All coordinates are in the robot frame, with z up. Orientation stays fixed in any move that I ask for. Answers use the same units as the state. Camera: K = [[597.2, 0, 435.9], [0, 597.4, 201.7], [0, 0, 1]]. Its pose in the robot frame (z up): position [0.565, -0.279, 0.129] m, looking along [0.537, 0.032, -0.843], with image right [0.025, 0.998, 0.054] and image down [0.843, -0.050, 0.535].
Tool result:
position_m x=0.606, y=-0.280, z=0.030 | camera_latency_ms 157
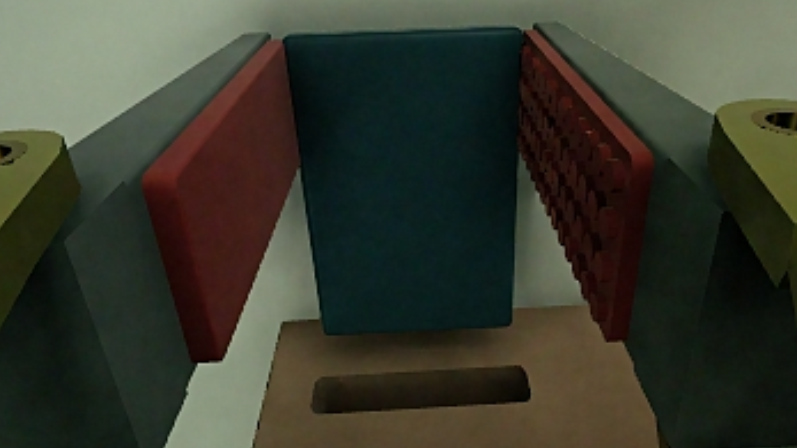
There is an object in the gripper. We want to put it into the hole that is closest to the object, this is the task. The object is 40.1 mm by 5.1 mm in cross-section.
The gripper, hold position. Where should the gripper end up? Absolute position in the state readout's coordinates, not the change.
x=0.606, y=-0.280, z=0.030
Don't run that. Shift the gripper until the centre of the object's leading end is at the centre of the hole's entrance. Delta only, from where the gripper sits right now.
x=0.008, y=0.000, z=0.010
